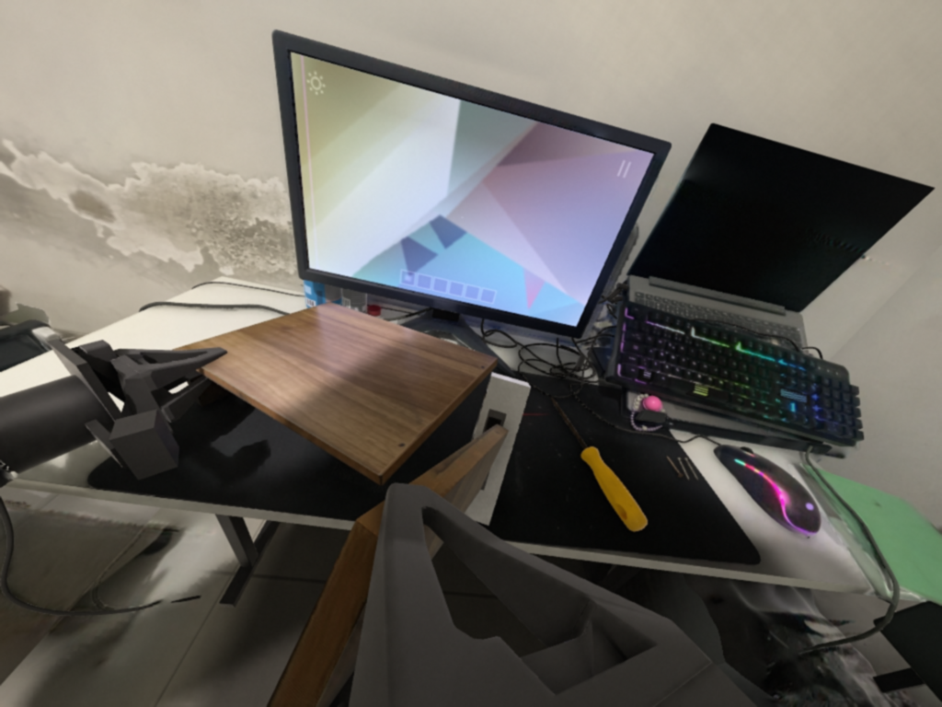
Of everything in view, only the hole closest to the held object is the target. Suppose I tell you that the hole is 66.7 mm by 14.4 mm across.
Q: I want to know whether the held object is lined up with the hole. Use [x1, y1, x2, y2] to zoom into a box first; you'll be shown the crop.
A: [280, 207, 780, 707]
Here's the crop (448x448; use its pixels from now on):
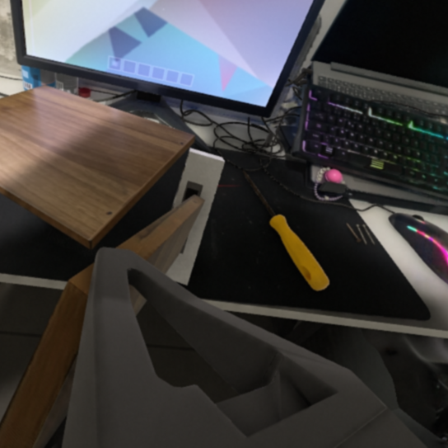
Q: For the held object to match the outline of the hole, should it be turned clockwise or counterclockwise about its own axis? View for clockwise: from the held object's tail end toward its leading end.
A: counterclockwise
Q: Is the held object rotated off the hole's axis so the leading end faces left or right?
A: right
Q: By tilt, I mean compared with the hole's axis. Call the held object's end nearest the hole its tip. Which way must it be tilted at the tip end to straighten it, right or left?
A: left
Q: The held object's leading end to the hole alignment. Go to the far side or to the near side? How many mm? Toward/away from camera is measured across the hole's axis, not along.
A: 1 mm to the near side
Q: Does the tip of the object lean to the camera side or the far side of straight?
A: It leans to the far side, by 9°.
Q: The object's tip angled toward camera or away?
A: away
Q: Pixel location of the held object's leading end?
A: [186, 224]
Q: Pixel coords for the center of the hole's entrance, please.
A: [185, 217]
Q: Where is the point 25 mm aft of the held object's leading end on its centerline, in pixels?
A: [180, 231]
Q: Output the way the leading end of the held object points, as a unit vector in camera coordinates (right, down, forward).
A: [0.27, 0.10, 0.96]
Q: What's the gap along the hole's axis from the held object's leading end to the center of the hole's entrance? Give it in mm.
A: Can't tell exactly at this size: about 0 to 30 mm. A closer look would help.
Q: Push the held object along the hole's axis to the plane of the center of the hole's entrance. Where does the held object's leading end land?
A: [186, 219]
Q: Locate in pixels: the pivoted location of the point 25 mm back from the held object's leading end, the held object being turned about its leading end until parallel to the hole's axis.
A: [185, 235]
